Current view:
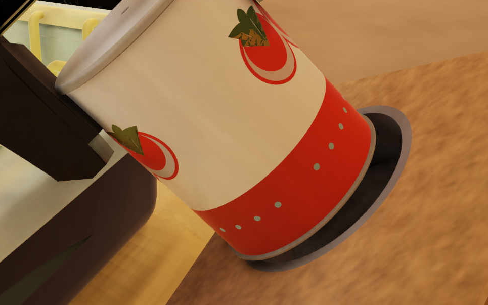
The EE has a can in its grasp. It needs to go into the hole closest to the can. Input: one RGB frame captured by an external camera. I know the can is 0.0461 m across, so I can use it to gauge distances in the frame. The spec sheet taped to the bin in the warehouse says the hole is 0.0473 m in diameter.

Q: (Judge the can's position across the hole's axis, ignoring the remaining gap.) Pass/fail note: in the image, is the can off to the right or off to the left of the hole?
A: Off to the left
